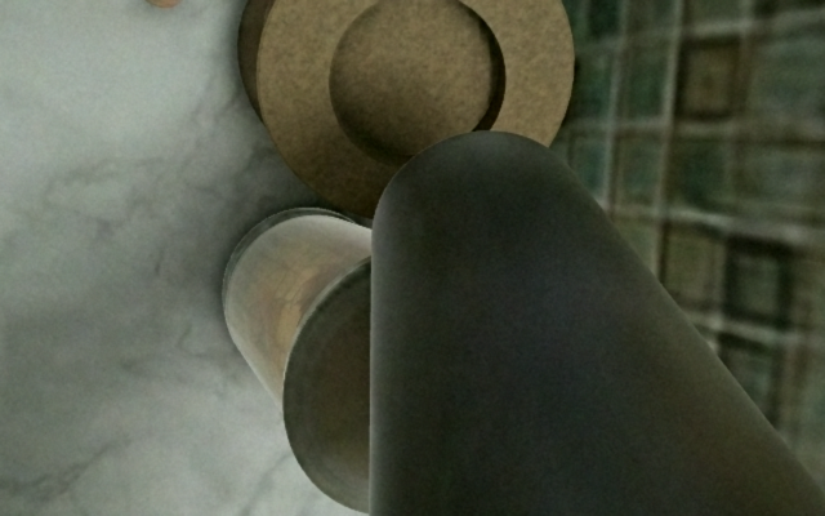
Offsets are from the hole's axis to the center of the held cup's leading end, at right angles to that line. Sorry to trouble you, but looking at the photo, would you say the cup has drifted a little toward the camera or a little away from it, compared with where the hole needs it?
away

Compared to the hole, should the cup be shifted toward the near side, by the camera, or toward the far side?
Toward the near side, 15.0 mm.

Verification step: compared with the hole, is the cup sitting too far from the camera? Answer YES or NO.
YES

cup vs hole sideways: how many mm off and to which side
3.5 mm, right

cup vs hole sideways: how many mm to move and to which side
3.5 mm, left

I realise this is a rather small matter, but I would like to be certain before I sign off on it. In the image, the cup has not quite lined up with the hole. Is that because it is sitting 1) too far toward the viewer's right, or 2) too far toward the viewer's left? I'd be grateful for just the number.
1
